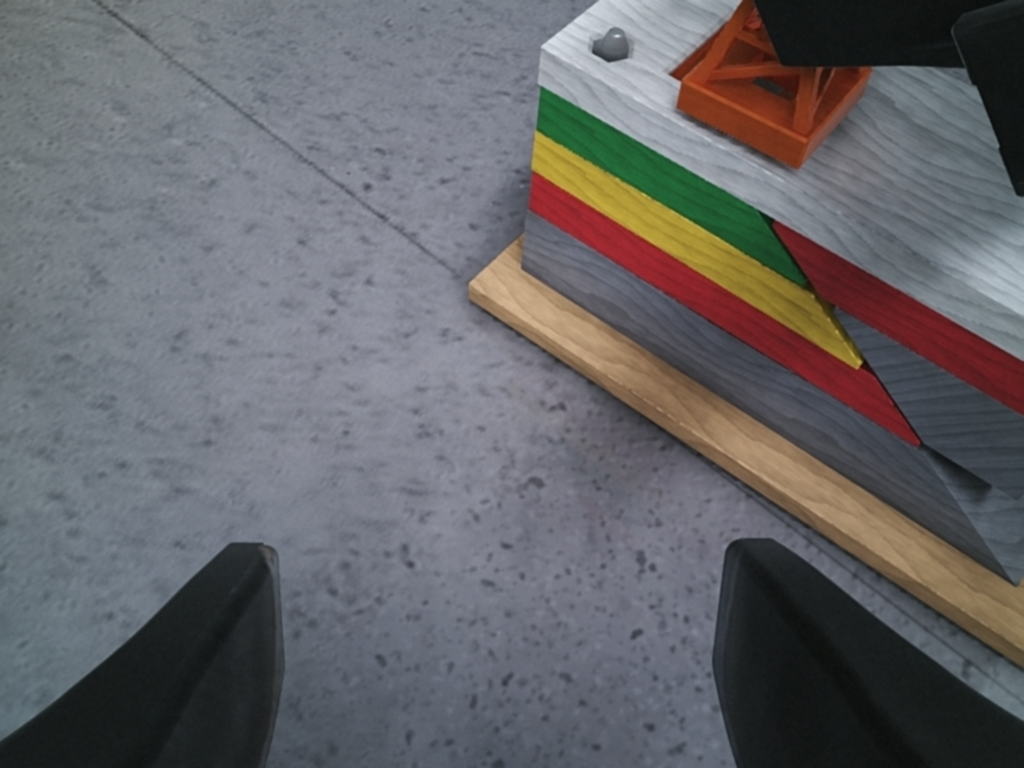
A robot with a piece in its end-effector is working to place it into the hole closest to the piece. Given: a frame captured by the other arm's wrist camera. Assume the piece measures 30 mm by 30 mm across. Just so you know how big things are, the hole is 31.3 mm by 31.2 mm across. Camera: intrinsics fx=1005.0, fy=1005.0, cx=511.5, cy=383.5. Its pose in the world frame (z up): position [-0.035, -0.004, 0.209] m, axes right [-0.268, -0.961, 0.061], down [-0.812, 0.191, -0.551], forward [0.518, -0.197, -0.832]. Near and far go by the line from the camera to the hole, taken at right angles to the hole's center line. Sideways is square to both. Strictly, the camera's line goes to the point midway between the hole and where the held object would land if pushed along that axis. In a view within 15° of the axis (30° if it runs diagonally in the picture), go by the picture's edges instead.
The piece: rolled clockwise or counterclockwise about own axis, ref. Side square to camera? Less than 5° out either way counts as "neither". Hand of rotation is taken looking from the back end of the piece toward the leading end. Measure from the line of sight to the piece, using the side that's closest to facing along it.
Clockwise
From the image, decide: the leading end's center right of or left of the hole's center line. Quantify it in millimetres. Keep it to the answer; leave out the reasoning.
Right, 4.0 mm
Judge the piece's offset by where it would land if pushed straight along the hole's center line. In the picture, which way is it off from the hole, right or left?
right
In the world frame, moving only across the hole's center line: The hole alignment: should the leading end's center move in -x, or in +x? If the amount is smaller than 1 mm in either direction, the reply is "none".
+x
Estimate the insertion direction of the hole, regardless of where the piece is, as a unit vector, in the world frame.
[0.00, 0.00, -1.00]
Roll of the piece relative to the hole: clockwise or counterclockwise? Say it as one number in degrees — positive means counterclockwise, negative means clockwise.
0.8
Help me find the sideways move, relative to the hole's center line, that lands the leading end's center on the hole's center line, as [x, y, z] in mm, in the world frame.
[13.5, -4.7, 0.0]
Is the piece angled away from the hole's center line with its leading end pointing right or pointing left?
Right
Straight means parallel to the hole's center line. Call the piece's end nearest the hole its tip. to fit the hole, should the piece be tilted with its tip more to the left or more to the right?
left
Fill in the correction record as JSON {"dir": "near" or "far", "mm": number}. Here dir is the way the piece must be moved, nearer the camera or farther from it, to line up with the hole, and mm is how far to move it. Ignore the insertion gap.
{"dir": "far", "mm": 13.7}
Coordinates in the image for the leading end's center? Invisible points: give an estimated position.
(769, 104)
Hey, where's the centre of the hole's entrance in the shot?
(761, 68)
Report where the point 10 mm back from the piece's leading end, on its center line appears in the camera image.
(780, 66)
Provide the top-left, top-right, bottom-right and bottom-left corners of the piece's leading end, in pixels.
(673, 110), (743, 42), (862, 98), (797, 172)
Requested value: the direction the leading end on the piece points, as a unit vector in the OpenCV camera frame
[-0.03, 0.57, 0.82]
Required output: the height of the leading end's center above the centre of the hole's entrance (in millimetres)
2.0 mm
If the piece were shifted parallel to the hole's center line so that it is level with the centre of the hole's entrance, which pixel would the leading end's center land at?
(766, 111)
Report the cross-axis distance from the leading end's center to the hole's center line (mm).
14.3 mm
